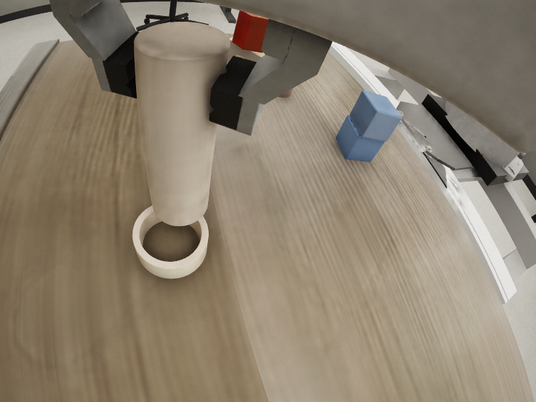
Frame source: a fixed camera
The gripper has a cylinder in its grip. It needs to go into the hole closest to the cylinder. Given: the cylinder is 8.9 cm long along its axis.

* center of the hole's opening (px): [170, 232]
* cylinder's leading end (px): [180, 202]
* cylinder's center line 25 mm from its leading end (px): [179, 171]
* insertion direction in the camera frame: [-0.25, 0.58, 0.77]
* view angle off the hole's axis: 29°
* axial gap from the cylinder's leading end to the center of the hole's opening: 7.0 mm
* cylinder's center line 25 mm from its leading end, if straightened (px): [180, 170]
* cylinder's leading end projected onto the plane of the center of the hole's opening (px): [180, 209]
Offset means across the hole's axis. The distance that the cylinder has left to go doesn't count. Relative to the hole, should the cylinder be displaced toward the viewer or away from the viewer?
Toward the viewer
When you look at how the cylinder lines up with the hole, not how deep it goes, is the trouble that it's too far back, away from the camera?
Yes
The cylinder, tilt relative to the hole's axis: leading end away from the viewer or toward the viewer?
away
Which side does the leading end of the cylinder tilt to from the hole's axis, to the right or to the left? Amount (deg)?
1° right
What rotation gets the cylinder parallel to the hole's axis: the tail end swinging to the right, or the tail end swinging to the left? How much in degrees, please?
1° right
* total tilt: 2°
